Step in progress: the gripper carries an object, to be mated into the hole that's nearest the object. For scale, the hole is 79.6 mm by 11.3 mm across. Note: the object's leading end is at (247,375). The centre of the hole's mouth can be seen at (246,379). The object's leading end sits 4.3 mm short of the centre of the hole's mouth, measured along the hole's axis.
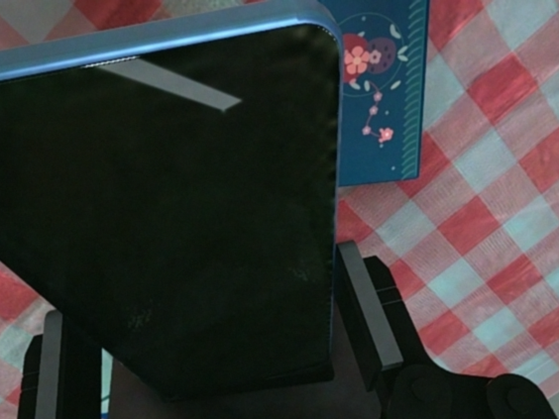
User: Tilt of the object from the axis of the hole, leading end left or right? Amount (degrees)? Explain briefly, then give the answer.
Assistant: Leading end at (247,375)
50 mm back along its center line: (227,333)
If it were straight, that would be at (236,329)
The difference has a component of 10.1 px left
At about 2.86 px/mm, that's 10.1 / 2.86 = 3.5 mm
Its back end leans asin(3.5 / 50) = 4° that way, so its leading end points right
Answer: 4° right
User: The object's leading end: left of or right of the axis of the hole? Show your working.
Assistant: Leading end at (247,375), hole at (246,379)
Gap along the axis ≈ 4.3 mm
Pushed straight in, it lands at (248,378)
Its miss has a component of 1.6 px right
Scale that way ≈ 2.2 px/mm
Offset = 1.6 / 2.2 = 0.7 mm
Answer: Right
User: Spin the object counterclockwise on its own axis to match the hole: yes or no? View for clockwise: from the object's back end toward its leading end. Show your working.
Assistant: Across its leading end, its midline runs from (172,393) to (322,357)
Matched to the hole, that would run from (172,387) to (323,363)
So it's rolled about 5° counterclockwise
Answer: No
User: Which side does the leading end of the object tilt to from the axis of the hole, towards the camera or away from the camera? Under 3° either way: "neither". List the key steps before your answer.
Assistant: If it were straight, the object would be seen about 19° from end-on
It's seen about 18° from end-on
Its back end leans 19 - 18 = 1° towards the camera, so its leading end points away from the camera
Answer: neither
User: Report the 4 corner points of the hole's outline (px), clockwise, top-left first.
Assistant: (160,378), (330,355), (335,379), (159,403)
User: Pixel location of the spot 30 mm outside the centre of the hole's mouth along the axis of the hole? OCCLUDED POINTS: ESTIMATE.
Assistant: (241,355)
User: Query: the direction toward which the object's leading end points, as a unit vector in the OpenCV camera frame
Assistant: [0.12, 0.56, 0.82]
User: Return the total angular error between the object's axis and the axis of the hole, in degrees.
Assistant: 4
